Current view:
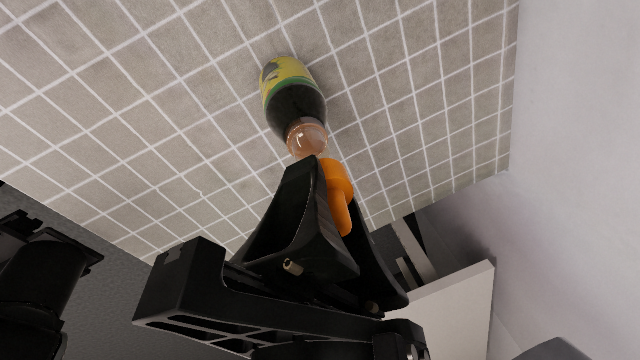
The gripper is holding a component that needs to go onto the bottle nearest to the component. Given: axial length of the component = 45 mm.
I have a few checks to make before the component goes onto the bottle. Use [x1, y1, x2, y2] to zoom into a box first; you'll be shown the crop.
[240, 90, 420, 270]
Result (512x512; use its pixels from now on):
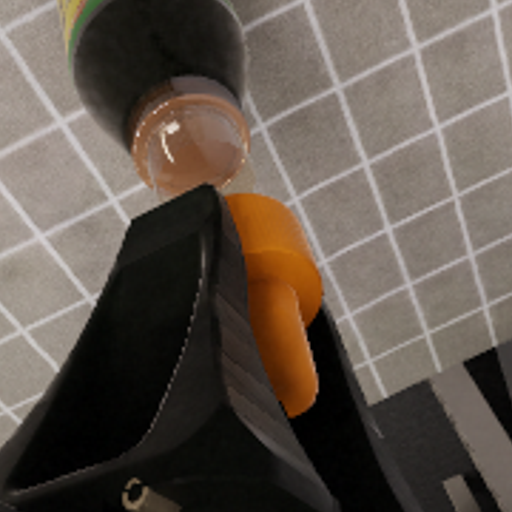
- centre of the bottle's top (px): x=194, y=154
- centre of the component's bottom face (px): x=232, y=251
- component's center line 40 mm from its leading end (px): x=286, y=388
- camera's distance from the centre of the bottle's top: 20.8 cm
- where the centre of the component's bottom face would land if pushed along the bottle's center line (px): x=193, y=148

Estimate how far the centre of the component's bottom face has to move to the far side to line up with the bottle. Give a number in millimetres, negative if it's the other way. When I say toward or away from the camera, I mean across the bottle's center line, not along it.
2

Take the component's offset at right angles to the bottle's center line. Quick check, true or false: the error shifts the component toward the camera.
True
